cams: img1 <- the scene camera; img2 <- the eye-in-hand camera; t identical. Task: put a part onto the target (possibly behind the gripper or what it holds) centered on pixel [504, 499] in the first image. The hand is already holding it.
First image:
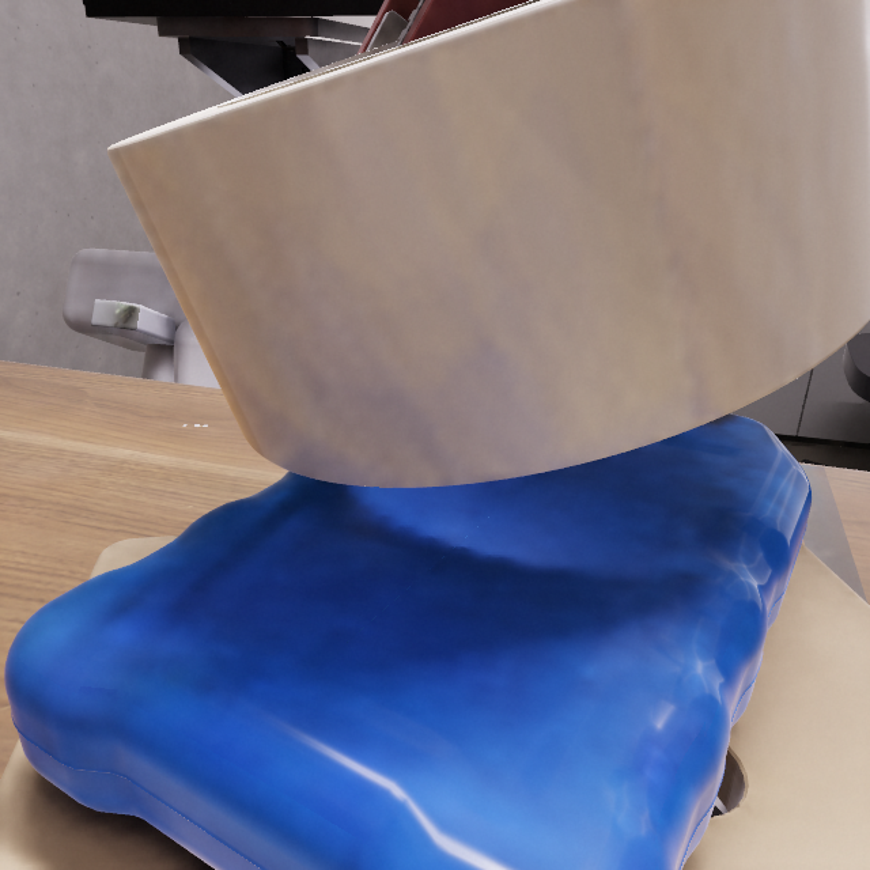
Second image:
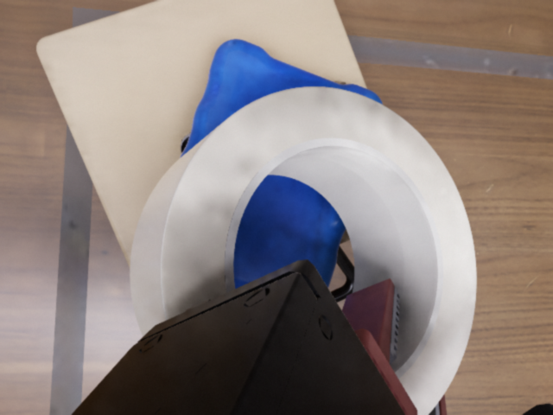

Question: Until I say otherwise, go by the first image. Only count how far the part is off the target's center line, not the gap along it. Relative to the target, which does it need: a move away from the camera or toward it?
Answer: toward
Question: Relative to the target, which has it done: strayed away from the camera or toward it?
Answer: away
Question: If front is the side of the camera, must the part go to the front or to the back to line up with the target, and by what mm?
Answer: To the front, 29.1 mm.
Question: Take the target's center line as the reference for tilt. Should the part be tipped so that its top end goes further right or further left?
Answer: right
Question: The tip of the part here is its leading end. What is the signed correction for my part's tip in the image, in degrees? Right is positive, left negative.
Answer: -17°
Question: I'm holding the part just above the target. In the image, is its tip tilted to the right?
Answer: Yes
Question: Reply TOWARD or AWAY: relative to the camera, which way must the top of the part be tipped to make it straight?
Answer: AWAY
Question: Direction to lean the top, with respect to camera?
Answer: Away from the camera.
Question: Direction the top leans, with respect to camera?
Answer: Toward the camera.
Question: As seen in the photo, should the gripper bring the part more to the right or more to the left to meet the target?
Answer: It should bring it more to the left.
